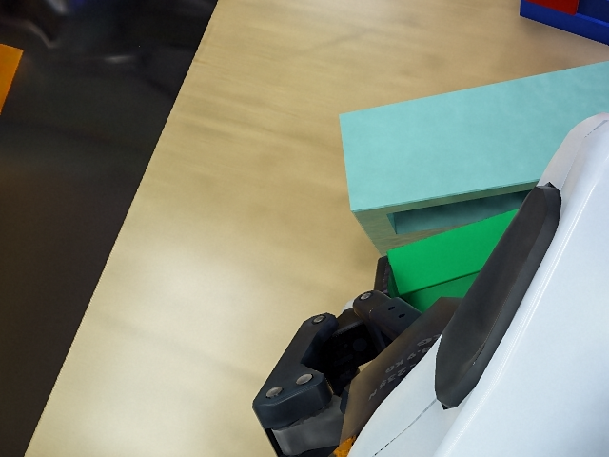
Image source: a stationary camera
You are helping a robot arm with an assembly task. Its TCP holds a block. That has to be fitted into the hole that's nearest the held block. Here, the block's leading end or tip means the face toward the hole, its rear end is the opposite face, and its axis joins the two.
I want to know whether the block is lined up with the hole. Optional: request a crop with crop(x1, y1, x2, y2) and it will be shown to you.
crop(249, 50, 609, 410)
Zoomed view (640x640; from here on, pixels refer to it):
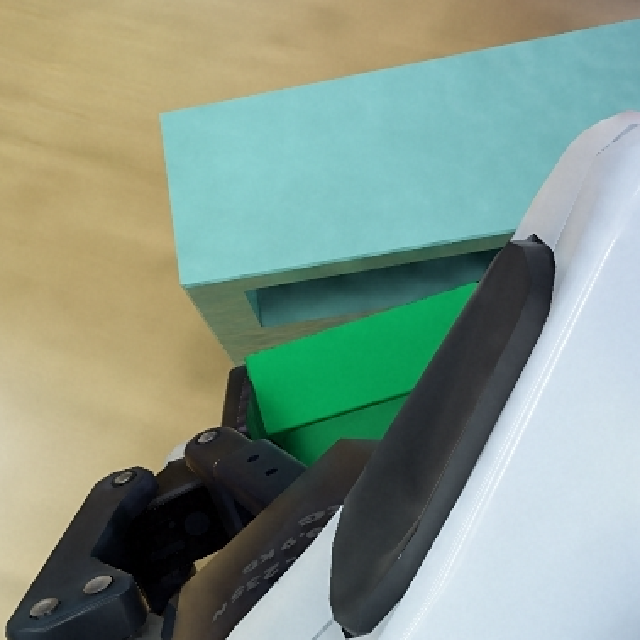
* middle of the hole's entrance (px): [390, 287]
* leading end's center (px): [390, 331]
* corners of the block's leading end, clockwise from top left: [242, 357], [521, 266], [533, 307], [278, 387]
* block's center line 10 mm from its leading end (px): [402, 372]
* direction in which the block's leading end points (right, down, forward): [-0.20, -0.91, 0.36]
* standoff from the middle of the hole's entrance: 13.4 mm
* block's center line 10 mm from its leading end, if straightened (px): [397, 373]
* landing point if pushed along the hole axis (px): [380, 276]
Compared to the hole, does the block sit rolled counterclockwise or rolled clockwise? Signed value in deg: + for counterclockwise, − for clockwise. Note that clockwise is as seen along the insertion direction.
8
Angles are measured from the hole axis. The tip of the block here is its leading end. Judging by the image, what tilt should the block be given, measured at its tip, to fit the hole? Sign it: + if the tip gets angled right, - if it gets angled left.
7°
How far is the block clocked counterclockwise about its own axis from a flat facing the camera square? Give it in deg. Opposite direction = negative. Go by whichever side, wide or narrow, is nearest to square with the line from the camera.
5
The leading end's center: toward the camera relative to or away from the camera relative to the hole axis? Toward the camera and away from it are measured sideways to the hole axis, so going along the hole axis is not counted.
toward
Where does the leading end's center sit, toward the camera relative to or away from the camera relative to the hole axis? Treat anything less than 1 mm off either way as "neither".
toward
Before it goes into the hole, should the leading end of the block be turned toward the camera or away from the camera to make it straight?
toward
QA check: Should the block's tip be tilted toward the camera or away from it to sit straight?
The tip should be tilted 3° toward the camera.
